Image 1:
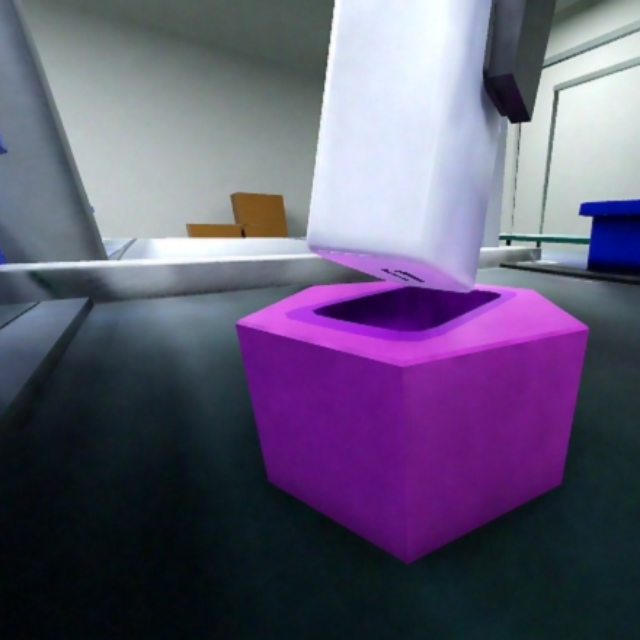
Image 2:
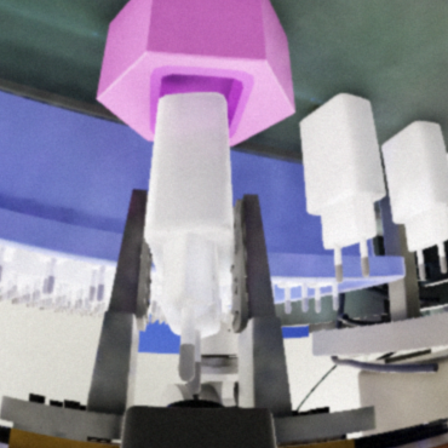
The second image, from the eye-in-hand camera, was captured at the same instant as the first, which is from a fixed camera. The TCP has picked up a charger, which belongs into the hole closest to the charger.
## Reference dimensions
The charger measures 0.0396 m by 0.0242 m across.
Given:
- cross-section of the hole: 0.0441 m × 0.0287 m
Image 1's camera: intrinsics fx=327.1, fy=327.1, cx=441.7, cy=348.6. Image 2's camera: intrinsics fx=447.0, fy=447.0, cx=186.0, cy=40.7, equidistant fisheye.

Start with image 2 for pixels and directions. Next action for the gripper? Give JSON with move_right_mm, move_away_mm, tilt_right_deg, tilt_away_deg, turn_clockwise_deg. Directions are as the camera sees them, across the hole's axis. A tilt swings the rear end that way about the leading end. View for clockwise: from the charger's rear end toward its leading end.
{"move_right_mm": 0.3, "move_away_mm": -5.7, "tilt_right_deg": -1, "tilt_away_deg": 18, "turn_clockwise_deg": 11}
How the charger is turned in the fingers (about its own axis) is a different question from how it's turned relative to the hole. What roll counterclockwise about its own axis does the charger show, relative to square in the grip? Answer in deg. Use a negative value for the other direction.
8
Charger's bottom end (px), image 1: (405, 276)
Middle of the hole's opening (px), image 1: (419, 301)
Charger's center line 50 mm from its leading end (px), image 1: (441, 30)
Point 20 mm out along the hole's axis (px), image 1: (418, 209)
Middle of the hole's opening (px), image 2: (197, 108)
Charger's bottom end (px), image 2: (195, 130)
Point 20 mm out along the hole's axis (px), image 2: (195, 158)
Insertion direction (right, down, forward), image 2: [0.04, -0.79, 0.61]
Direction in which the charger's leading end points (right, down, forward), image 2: [0.03, -0.57, 0.82]
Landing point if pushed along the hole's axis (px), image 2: (196, 115)
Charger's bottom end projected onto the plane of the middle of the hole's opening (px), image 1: (405, 305)
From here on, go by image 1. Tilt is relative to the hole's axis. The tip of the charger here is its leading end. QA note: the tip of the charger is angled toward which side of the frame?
Left
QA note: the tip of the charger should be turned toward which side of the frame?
Right
